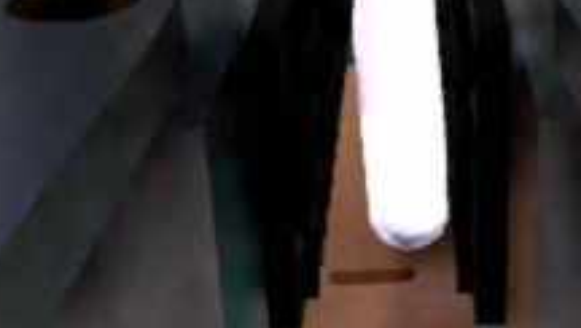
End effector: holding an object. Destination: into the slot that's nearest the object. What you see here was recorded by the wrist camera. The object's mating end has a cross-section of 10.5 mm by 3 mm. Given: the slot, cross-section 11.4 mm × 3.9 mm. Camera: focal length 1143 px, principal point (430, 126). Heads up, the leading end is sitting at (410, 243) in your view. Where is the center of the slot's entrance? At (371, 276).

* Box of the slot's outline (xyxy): [328, 267, 414, 284]
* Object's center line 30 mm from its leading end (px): (397, 50)
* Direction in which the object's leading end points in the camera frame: [0.04, 0.84, 0.54]
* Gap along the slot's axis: 1.6 mm
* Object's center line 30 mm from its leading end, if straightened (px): (398, 32)
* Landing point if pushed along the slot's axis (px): (411, 253)
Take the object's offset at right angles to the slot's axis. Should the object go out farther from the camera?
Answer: No
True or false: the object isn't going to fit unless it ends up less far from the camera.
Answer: True
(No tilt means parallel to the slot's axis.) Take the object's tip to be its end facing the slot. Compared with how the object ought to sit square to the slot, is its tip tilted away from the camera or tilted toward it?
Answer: Away from the camera
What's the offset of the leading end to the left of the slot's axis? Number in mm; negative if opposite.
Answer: -5.4
